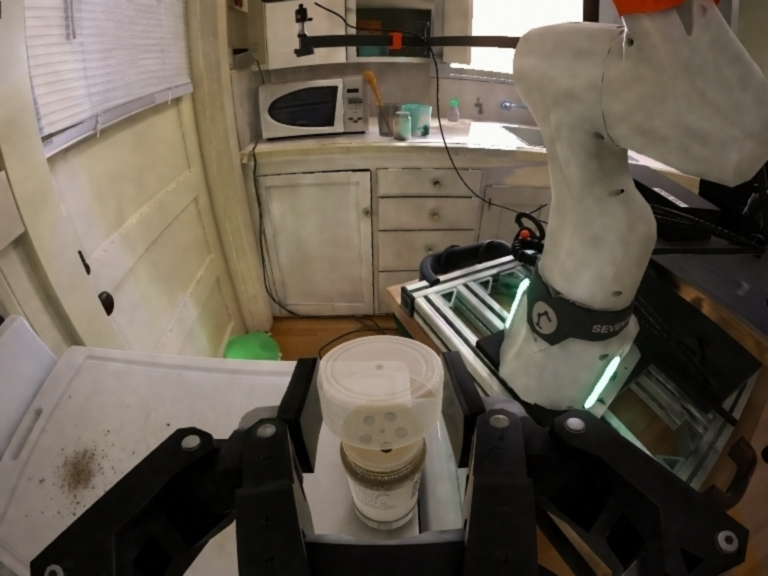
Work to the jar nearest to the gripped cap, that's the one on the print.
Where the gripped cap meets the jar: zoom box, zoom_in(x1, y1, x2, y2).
zoom_in(260, 316, 520, 576)
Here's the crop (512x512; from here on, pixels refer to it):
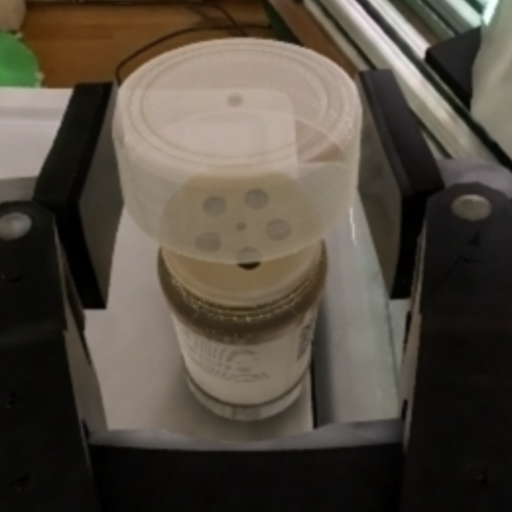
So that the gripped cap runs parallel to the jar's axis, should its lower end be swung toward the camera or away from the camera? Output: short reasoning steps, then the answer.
Lower end at [239, 176]
10 mm back along its center line: [237, 135]
If it were straight, that would be at [237, 144]
The difference has a component of 10.6 px away from the camera
At about 4.41 px/mm, that's 10.6 / 4.41 = 2.4 mm
Its upper end leans asin(2.4 / 10) = 14° that way, so its lower end points toward the camera
Final answer: away
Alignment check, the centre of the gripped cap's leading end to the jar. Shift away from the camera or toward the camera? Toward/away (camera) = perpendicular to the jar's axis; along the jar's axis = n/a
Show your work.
Lower end at [239, 176], jar at [241, 226]
Gap along the axis ≈ 38.3 mm
Pushed straight on, it lands at [243, 269]
Its miss has a component of 43.8 px toward the camera
Scale that way ≈ 3.64 px/mm
Offset = 43.8 / 3.64 = 12.0 mm
Final answer: away
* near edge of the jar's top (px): [244, 299]
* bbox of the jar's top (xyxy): [159, 161, 323, 298]
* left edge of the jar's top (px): [158, 228]
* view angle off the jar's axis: 31°
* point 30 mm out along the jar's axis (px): [238, 152]
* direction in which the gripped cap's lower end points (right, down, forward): [0.03, 0.93, 0.38]
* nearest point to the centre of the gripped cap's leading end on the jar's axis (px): [237, 127]
